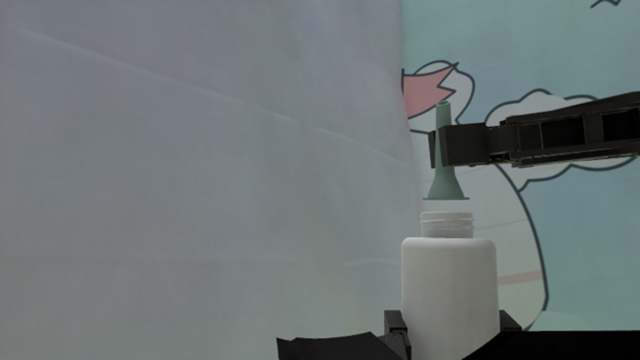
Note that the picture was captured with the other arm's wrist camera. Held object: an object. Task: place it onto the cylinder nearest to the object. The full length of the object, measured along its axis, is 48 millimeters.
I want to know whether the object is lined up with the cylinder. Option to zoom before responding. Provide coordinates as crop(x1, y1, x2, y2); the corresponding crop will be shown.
crop(330, 70, 520, 260)
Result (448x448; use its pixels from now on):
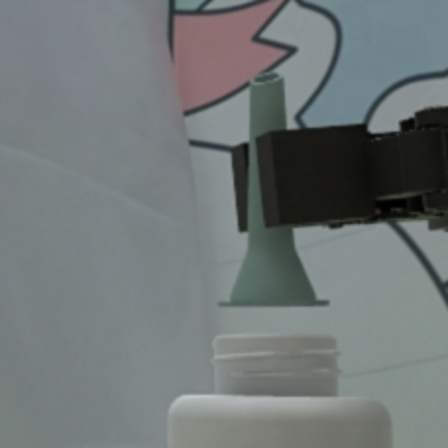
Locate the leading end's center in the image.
(272, 306)
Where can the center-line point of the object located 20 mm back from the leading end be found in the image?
(269, 207)
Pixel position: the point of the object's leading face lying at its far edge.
(272, 305)
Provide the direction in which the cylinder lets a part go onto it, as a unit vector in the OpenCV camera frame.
[0.00, 0.99, -0.13]
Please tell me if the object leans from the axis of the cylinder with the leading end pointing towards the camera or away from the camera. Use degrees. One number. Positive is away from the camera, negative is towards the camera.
5
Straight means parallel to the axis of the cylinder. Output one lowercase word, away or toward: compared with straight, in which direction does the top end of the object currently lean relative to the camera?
toward
